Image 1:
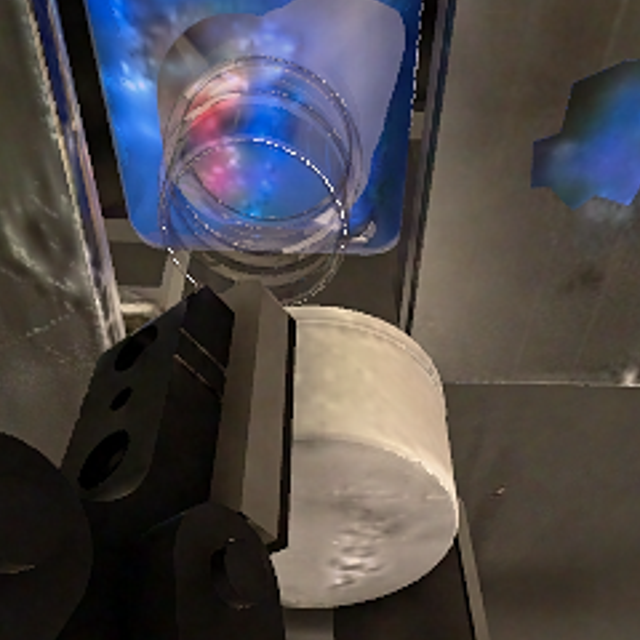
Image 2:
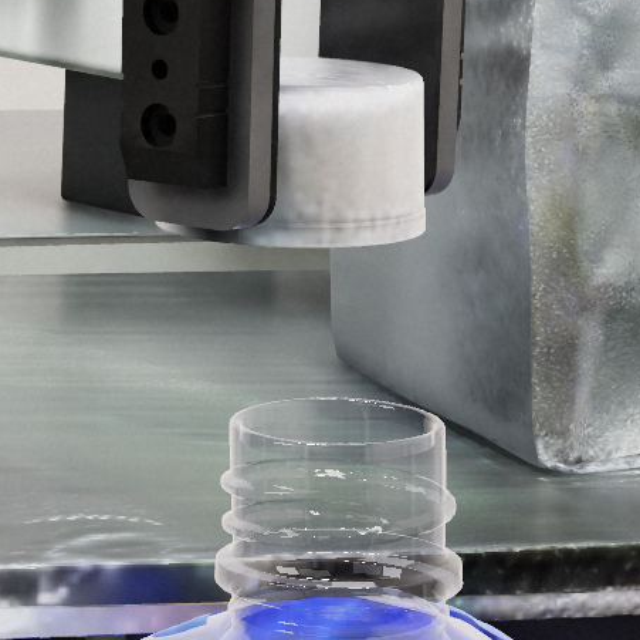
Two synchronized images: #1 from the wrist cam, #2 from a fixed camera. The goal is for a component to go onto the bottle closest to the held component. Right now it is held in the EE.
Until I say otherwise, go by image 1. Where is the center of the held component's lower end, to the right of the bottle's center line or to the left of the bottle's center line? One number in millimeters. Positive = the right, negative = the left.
10.2
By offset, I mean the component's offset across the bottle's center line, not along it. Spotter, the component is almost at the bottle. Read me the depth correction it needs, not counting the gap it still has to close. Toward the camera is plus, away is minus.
+11.4 mm
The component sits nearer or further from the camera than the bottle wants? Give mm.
Further, 11.4 mm.
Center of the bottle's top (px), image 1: (255, 233)
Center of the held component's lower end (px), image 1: (311, 411)
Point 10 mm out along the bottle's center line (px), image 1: (252, 265)
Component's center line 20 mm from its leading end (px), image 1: (312, 517)
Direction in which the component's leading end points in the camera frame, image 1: [-0.03, -0.73, 0.68]
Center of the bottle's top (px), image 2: (338, 419)
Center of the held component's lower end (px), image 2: (290, 225)
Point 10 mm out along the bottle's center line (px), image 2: (340, 356)
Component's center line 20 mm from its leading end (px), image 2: (293, 93)
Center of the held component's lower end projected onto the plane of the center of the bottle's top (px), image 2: (282, 435)
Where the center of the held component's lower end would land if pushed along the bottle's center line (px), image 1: (309, 291)
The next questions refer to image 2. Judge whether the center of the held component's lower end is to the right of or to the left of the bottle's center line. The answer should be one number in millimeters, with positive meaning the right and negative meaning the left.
-8.4
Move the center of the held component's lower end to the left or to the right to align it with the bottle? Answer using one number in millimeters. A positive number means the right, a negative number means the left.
8.4
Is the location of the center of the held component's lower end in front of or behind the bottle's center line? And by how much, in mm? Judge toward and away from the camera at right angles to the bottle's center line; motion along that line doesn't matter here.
In front, 12.7 mm
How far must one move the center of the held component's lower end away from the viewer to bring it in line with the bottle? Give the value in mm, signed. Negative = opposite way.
12.7
